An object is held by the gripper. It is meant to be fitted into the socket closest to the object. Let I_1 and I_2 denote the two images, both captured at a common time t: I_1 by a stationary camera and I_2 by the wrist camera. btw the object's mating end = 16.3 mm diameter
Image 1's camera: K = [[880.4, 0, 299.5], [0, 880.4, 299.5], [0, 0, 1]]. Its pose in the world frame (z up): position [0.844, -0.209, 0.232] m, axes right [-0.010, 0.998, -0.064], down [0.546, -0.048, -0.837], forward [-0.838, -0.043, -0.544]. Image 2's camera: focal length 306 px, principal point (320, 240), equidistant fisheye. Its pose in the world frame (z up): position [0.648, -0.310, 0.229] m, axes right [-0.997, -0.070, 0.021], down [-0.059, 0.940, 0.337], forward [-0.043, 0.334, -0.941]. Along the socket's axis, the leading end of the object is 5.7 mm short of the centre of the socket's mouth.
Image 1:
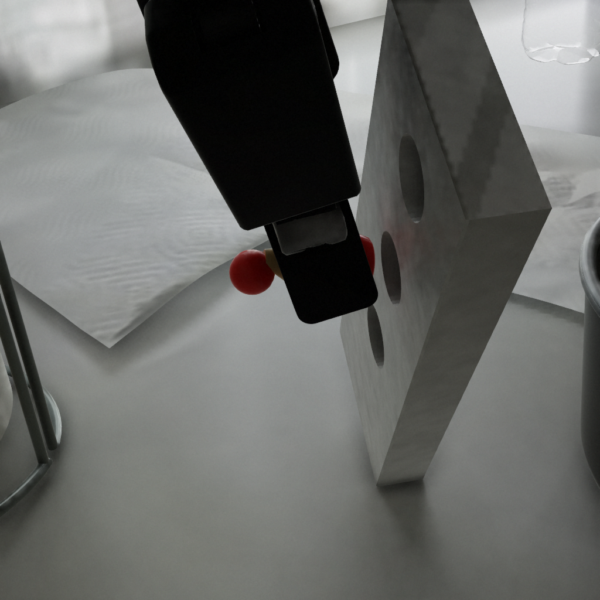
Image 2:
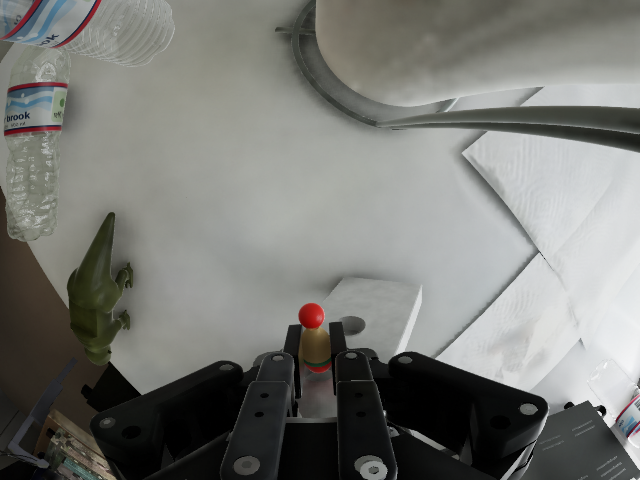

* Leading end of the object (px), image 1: (369, 260)
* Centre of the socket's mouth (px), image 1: (390, 268)
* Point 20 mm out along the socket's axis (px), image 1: (319, 279)
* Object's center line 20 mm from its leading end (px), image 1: (297, 260)
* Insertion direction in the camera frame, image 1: [0.98, -0.15, 0.11]
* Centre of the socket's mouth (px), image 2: (320, 367)
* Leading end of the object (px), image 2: (319, 364)
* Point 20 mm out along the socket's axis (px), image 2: (315, 339)
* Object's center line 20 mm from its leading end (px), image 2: (315, 338)
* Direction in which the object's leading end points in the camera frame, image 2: [0.10, 0.87, 0.48]
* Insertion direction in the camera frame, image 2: [0.12, 0.93, 0.34]
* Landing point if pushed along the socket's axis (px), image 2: (320, 372)
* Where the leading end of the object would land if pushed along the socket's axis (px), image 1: (390, 257)
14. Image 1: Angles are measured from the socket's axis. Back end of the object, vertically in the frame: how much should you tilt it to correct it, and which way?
8°, down
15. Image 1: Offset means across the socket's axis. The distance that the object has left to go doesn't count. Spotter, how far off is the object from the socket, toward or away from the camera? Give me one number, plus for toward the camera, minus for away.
+1.6 mm
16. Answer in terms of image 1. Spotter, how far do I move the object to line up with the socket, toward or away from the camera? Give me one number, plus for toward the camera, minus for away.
-1.6 mm
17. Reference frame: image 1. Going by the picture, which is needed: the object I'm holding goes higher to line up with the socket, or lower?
lower
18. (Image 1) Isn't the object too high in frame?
Yes
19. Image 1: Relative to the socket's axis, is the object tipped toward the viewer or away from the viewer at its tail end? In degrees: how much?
4° toward
